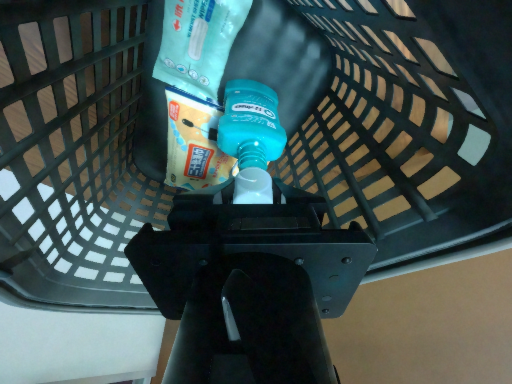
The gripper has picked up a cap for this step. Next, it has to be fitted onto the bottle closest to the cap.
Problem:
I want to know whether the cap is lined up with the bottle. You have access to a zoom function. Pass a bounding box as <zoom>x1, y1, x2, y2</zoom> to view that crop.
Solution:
<zoom>200, 130, 300, 230</zoom>
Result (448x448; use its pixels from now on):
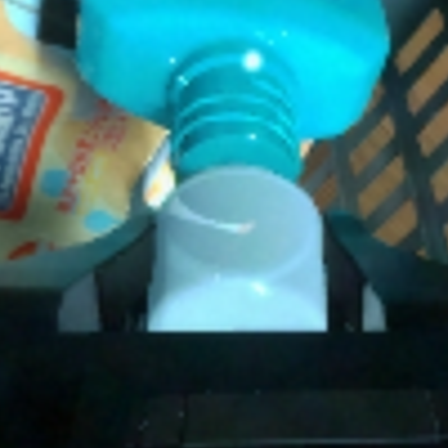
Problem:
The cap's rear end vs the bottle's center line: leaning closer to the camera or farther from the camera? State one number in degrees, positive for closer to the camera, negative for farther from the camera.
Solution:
2
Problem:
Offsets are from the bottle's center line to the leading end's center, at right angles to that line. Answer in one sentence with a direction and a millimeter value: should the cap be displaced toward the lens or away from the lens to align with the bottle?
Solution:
It should be displaced 2.5 mm toward the lens.
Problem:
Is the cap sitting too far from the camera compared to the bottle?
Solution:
Yes
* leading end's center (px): (237, 219)
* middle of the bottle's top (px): (235, 185)
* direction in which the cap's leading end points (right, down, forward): [-0.01, -0.75, 0.66]
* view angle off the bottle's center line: 45 degrees
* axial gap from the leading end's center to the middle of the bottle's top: 7.6 mm
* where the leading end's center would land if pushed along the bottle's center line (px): (236, 193)
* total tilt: 3 degrees
